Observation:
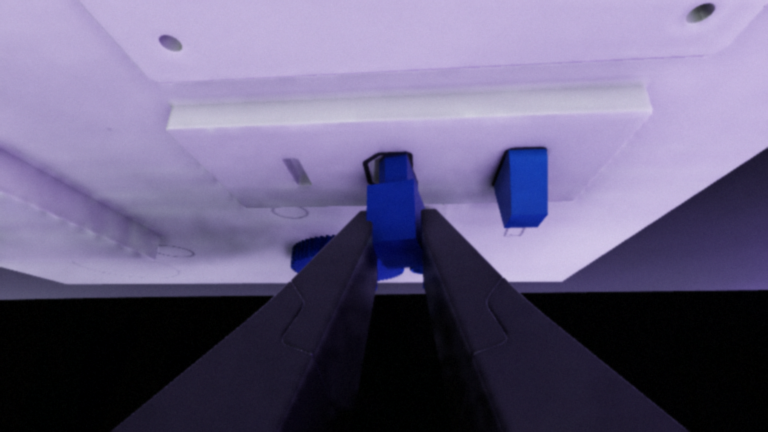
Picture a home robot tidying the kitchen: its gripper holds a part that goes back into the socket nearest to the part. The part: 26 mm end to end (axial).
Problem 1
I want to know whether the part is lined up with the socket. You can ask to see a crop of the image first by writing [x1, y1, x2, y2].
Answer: [310, 130, 470, 290]
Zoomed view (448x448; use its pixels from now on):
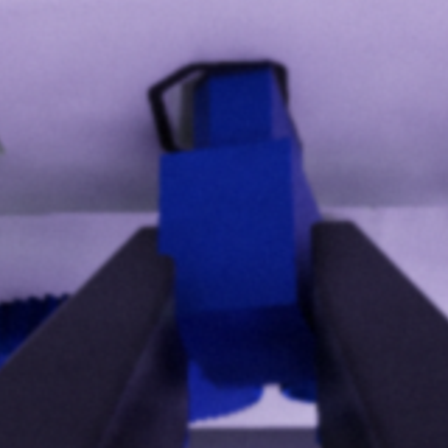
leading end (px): (248, 110)
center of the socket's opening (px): (220, 119)
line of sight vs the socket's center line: 61 degrees
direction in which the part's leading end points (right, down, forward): [0.00, -0.90, 0.43]
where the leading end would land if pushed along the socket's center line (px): (248, 104)
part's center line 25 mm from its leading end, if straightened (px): (249, 344)

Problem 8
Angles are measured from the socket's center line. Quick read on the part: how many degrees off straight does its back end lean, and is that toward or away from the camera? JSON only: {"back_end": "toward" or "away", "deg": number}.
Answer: {"back_end": "toward", "deg": 3}

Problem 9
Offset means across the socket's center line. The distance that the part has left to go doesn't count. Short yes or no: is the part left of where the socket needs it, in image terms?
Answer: No

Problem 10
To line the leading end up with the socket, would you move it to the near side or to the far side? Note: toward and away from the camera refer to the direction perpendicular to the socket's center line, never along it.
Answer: far side

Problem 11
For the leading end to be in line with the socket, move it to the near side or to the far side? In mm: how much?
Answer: far side, 3.2 mm
